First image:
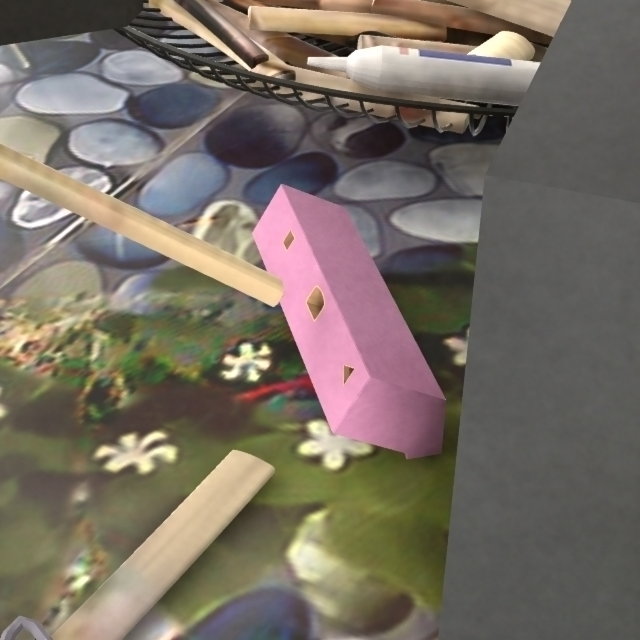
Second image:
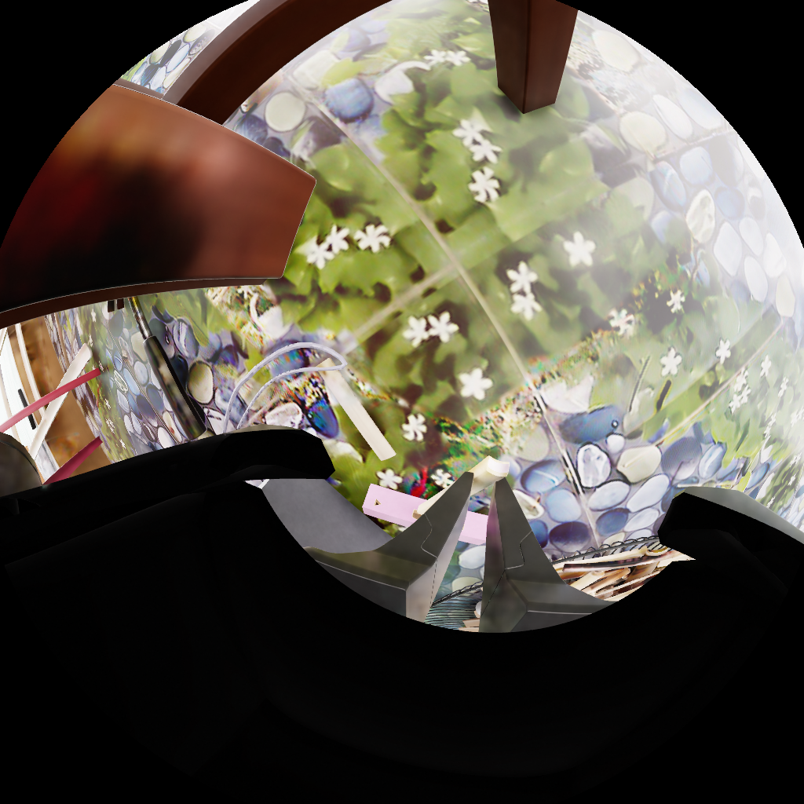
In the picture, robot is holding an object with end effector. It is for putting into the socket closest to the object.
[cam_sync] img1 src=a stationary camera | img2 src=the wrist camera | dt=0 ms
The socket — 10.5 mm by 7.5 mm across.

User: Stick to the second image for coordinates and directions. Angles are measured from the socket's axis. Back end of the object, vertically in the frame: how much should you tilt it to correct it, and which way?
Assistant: 5.8°, up

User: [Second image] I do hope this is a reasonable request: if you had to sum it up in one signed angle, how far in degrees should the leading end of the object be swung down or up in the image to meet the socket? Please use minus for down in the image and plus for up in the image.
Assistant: -5.8°

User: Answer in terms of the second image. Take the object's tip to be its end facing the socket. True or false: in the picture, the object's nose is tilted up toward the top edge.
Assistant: True

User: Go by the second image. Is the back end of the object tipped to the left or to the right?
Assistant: right

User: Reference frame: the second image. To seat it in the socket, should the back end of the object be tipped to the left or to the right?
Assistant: left

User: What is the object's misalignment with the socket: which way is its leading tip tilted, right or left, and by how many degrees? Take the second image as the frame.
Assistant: Left, 4.3 degrees

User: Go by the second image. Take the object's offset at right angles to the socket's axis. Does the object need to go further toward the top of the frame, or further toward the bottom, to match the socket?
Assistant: Further toward the bottom

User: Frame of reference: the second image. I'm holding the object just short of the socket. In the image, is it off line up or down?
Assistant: up

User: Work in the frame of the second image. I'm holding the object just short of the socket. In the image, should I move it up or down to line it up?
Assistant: down

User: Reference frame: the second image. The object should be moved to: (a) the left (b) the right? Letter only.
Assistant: a
